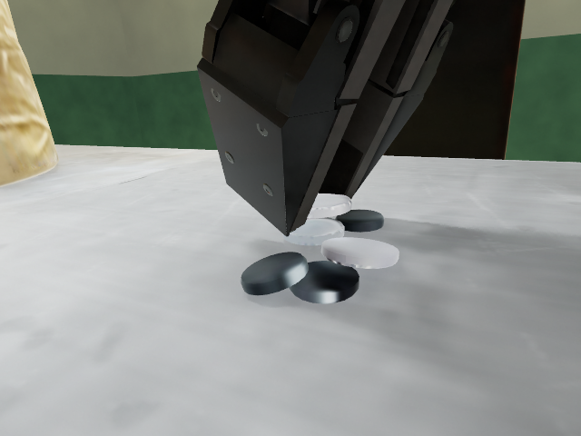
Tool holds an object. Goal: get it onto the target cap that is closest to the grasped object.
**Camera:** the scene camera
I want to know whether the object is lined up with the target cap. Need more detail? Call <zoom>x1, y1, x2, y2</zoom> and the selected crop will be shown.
<zoom>240, 120, 400, 280</zoom>
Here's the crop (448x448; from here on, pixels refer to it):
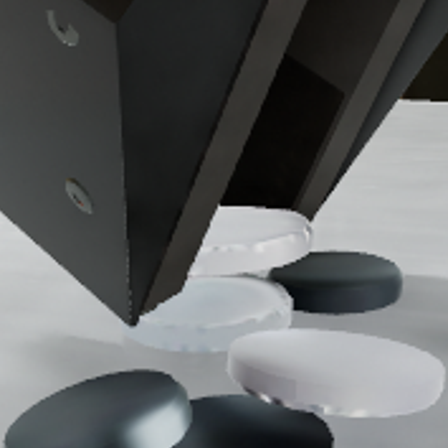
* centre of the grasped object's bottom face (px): (221, 250)
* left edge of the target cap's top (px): (117, 297)
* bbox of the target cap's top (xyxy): [117, 268, 292, 327]
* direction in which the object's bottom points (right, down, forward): [0.09, 0.96, 0.27]
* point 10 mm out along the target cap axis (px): (201, 207)
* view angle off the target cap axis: 70°
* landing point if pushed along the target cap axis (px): (222, 304)

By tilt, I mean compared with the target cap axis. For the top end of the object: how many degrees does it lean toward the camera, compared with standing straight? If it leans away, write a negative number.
-3°

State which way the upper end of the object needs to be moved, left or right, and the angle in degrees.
Right, 2 degrees

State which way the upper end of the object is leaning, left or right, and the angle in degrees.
Left, 2 degrees

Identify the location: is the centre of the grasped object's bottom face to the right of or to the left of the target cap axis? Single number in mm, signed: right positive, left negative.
+2

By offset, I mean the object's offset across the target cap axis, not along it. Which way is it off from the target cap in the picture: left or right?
Right

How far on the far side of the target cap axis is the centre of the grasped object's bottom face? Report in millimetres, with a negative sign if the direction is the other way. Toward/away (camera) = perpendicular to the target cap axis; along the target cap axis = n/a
-3

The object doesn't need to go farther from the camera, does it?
Yes, it does.
